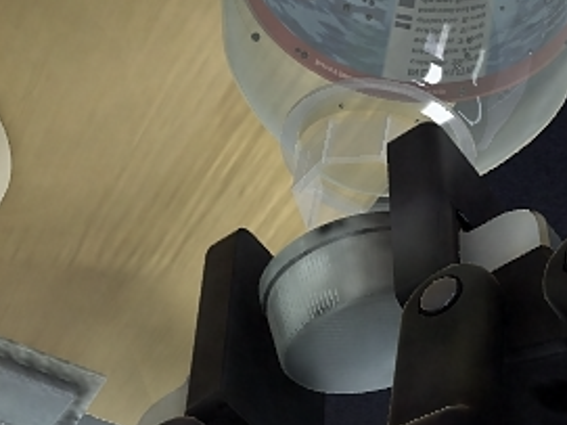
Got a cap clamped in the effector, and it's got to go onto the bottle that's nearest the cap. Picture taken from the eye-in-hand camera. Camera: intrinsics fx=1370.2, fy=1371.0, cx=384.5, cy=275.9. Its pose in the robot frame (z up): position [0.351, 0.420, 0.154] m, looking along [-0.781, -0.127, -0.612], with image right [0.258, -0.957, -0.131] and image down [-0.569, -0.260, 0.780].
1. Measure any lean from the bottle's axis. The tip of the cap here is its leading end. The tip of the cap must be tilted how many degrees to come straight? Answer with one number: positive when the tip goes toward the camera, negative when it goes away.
-3°

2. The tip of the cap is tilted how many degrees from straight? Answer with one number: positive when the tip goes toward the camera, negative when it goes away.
+3°

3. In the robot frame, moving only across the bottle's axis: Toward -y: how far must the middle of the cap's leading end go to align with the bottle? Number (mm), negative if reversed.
0.2

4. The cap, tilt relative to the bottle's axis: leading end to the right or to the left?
Left

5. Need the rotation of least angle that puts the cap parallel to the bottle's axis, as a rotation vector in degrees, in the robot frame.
[-22, 0, 0]

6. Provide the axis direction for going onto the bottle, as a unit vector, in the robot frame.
[0.00, 0.00, -1.00]

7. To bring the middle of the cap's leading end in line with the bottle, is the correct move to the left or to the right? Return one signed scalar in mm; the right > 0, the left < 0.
-0.5

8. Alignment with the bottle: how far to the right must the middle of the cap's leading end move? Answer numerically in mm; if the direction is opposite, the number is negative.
-0.5

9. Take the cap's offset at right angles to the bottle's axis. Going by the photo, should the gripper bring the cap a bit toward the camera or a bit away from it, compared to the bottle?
A bit away from the camera, 5.2 mm.
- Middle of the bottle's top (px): (367, 206)
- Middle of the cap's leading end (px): (358, 272)
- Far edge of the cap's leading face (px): (346, 326)
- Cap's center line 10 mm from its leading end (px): (375, 331)
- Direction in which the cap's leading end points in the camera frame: [-0.24, -0.82, 0.52]
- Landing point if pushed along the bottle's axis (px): (374, 184)
